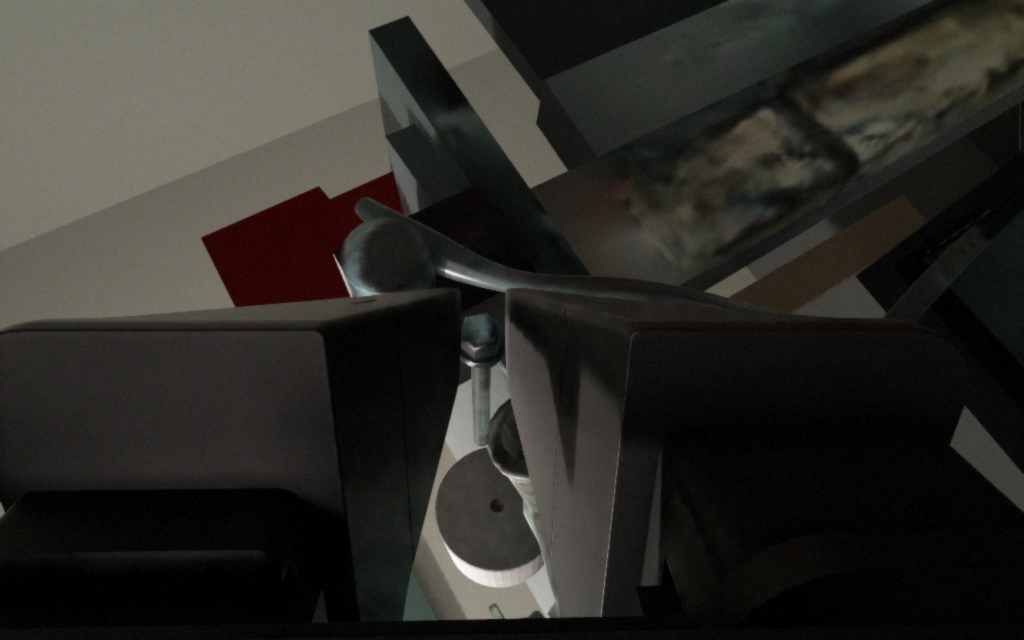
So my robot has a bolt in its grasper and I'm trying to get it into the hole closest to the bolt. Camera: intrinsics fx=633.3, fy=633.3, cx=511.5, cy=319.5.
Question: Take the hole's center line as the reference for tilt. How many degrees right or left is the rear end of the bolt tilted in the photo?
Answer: 3.0° right.
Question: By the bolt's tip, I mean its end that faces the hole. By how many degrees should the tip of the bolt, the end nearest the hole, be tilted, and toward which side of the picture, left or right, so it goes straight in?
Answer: 3.0° to the right
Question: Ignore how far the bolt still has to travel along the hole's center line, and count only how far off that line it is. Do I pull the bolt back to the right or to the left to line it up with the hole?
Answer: right
